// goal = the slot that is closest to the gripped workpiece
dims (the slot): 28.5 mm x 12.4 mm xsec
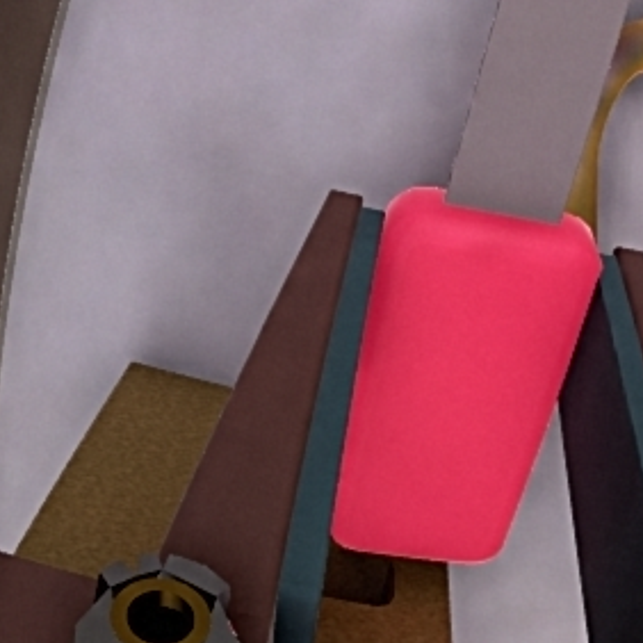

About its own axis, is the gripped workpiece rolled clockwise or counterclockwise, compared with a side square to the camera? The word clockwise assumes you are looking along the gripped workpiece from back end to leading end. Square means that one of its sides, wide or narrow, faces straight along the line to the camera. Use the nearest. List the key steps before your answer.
Across its leading end, its midline runs from (332,527) to (486,546)
Square to the camera, that would run from (335,515) to (486,558)
So it's rolled about 12° counterclockwise
Final answer: Counterclockwise
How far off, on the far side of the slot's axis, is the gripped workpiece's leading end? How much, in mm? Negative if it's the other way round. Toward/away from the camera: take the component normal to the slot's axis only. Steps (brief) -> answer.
Leading end at (410,537), slot at (303,565)
Gap along the axis ≈ 7.4 mm
Pushed straight in, it lands at (401,572)
Its miss has a component of 16.6 px away from the camera
Scale that way ≈ 3.98 px/mm
Offset = 16.6 / 3.98 = 4.2 mm
Final answer: +4.2
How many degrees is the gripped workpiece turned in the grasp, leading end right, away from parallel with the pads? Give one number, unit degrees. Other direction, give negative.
-1
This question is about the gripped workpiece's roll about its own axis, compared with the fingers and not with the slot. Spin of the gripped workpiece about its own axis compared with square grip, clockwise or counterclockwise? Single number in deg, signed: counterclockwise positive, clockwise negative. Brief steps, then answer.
Across its leading end, its midline runs from (332,527) to (486,546)
Square in the fingers, that would run from (333,523) to (487,549)
So it's rolled about 3° counterclockwise
Final answer: +3
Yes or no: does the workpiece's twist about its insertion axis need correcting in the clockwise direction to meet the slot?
Yes
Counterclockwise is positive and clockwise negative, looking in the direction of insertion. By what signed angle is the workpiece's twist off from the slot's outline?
+3°
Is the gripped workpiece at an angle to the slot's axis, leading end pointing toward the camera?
No
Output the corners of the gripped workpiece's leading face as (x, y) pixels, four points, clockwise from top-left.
(334,503), (484,523), (489,570), (331,551)
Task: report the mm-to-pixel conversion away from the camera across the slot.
4.1
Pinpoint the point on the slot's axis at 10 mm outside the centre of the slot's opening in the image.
(313,516)
